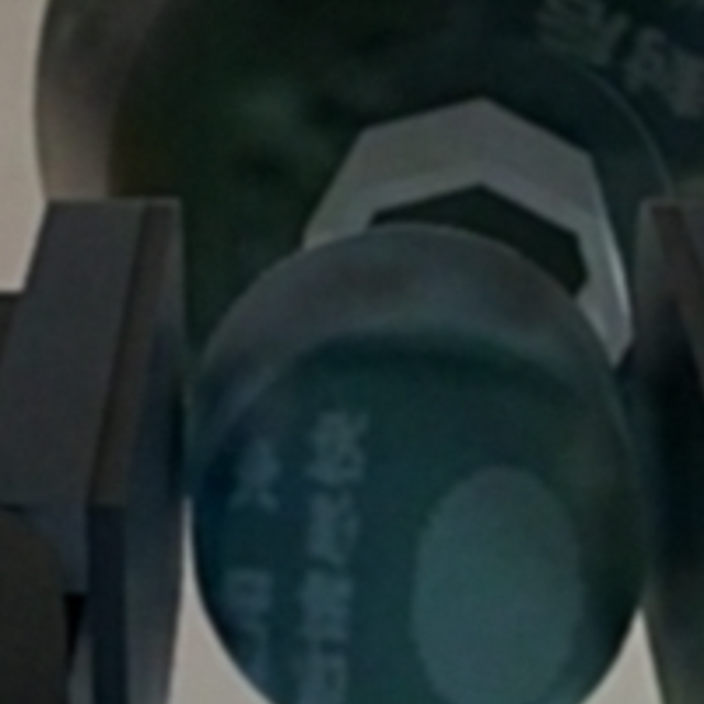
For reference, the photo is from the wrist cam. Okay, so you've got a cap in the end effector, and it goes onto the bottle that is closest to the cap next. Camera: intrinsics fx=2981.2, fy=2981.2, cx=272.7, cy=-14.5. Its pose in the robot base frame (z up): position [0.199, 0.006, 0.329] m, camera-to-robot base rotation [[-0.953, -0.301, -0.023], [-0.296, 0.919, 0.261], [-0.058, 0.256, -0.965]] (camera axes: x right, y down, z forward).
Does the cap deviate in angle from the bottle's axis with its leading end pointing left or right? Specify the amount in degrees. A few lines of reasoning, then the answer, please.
Leading end at x=407, y=435
10 mm back along its center line: x=415, y=516
If it were straight, that would be at x=404, y=515
The difference has a component of 10.9 px right
At about 19.87 px/mm, that's 10.9 / 19.87 = 0.5 mm
Its back end leans asin(0.5 / 10) = 3° that way, so its leading end points left
Answer: left, 3 degrees

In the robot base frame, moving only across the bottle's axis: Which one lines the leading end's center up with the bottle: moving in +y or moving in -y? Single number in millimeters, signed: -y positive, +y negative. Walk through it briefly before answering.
Move right ≈ 3.1 mm, along [-0.95, -0.30, 0.00]
Move away from the camera ≈ 0.0 mm, along [-0.30, 0.95, 0.00]
y: 3.1 × -0.3 + 0.0 × 0.95 = -0.9 mm
Answer: +0.9

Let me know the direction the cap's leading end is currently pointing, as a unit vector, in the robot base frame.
[0.05, 0.01, -1.00]

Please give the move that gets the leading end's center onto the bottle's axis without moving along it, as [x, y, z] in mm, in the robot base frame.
[-2.9, -1.0, 0.0]

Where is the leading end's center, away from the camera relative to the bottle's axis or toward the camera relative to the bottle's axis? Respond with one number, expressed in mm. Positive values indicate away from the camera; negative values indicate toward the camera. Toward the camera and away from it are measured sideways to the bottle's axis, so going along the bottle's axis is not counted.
0.0

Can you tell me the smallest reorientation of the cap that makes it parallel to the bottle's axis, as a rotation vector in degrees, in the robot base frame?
[-1, 3, 0]

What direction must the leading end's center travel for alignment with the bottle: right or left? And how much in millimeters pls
right, 3.1 mm

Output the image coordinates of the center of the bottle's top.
x=463, y=316

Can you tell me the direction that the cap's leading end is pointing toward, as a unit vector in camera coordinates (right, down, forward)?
[0.00, -0.26, 0.97]

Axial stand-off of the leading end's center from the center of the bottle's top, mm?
17.7 mm

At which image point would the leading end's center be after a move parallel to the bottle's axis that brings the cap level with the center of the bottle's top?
x=411, y=316

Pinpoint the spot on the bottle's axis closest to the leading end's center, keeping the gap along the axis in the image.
x=465, y=436
